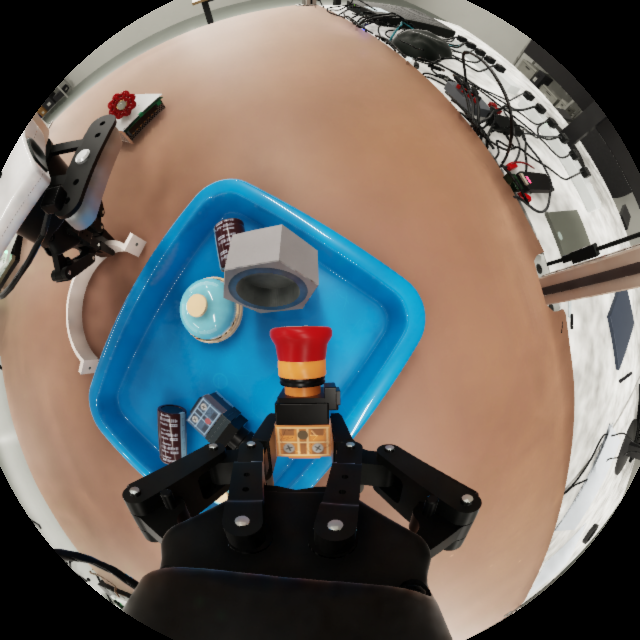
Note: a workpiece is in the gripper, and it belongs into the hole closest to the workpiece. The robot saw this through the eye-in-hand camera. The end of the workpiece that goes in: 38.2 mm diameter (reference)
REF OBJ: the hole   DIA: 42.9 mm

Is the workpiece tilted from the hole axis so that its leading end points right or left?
left
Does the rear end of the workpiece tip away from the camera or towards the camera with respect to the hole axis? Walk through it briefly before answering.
If it were straight, the workpiece would be seen about 67° from end-on
It's seen about 89° from end-on
Its rear end leans 89 - 67 = 22° away from the camera, so its leading end points towards the camera
So: away
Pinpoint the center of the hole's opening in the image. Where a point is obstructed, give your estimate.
(267,291)
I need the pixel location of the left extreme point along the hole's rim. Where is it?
(236,290)
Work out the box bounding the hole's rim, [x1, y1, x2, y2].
[235, 272, 300, 306]
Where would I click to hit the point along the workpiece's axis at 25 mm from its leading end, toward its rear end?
(301,366)
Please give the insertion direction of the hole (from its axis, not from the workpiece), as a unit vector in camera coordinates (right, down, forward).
[-0.03, -0.91, 0.42]
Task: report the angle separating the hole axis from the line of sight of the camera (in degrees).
59
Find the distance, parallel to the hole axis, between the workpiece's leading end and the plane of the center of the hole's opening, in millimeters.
25.0 mm
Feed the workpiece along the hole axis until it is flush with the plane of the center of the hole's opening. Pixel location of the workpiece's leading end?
(301,291)
